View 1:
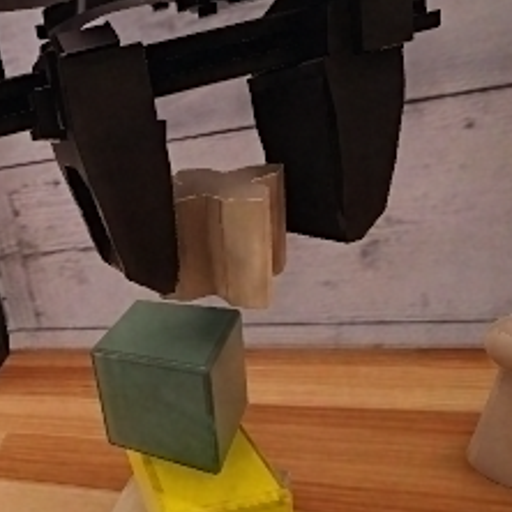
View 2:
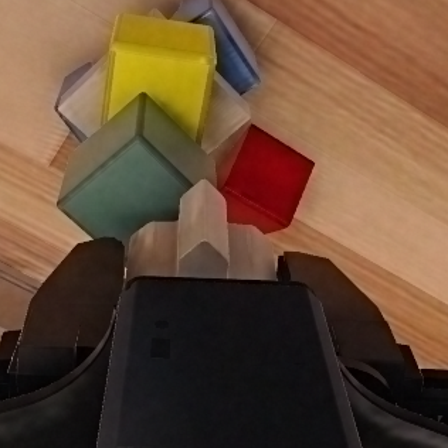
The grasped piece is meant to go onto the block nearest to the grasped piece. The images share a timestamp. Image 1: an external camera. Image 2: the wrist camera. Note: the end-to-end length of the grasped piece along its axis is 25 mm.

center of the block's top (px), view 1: x=165, y=327
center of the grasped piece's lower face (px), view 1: x=223, y=280
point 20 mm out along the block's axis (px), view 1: x=154, y=254
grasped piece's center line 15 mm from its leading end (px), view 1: x=218, y=223
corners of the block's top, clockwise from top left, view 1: x=134, y=297, x=241, y=306, x=208, y=370, x=86, y=350
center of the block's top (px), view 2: x=137, y=211
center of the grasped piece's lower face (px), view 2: x=200, y=240
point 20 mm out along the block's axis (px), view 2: x=132, y=255
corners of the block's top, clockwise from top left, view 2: x=53, y=207, x=138, y=134, x=221, y=215, x=136, y=280
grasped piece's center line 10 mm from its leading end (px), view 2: x=200, y=265
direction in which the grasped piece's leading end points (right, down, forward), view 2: [0.03, -0.51, 0.86]
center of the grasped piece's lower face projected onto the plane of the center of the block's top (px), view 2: x=200, y=220
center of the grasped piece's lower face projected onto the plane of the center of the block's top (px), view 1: x=226, y=314
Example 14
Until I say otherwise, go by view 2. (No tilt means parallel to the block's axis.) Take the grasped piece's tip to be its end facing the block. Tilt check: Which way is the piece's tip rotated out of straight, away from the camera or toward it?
The tip is rotated 2° toward the camera.
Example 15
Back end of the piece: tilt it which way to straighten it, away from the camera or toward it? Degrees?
Toward the camera, 2°
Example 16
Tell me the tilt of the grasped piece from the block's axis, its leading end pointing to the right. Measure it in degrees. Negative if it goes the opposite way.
1
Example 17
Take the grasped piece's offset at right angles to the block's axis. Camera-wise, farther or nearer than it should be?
Farther
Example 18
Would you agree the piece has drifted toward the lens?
No
